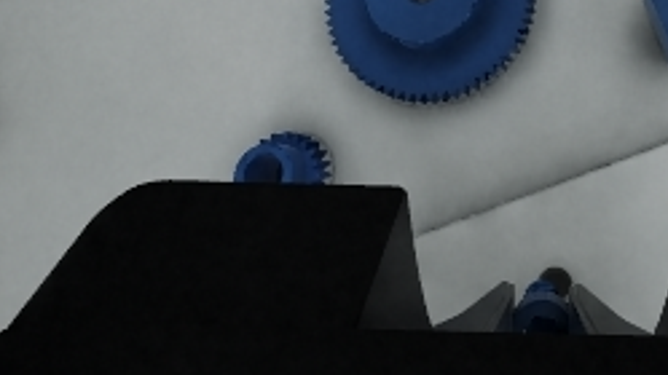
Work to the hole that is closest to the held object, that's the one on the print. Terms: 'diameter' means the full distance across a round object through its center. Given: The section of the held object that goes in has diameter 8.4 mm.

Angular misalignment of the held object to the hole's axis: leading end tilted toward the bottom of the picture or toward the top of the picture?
up

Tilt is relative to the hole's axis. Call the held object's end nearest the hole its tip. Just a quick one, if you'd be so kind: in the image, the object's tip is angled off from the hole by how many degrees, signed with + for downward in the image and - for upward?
-4°

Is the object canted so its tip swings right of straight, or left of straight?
Left
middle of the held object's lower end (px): x=541, y=299
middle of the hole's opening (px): x=554, y=286
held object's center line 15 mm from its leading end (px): x=540, y=316
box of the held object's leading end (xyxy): [523, 279, 558, 318]

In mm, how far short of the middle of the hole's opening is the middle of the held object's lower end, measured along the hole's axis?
Hard to tell when looking along the axis: probably 5 to 27 mm. A side view would settle it.
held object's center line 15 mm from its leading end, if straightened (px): x=535, y=310
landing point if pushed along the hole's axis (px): x=546, y=287
